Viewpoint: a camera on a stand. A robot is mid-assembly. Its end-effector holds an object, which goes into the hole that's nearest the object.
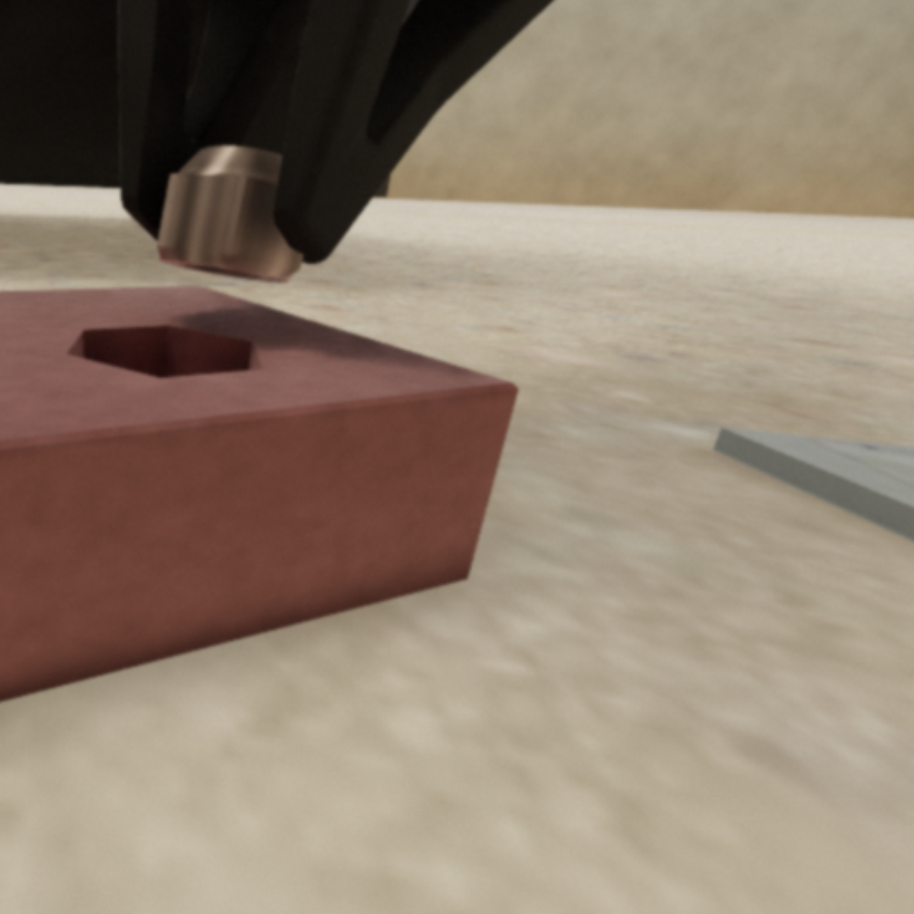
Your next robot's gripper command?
Tilt the object's upper end 6° left and 10° closer to the camera, pivoting on its leading end. Shift the object 6.8 mm left and 13.2 mm closer to the camera. Then guide it straight in.
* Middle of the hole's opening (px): (164, 347)
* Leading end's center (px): (222, 271)
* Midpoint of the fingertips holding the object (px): (218, 236)
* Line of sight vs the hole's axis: 76°
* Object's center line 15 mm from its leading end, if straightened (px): (233, 159)
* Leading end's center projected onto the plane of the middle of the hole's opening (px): (216, 329)
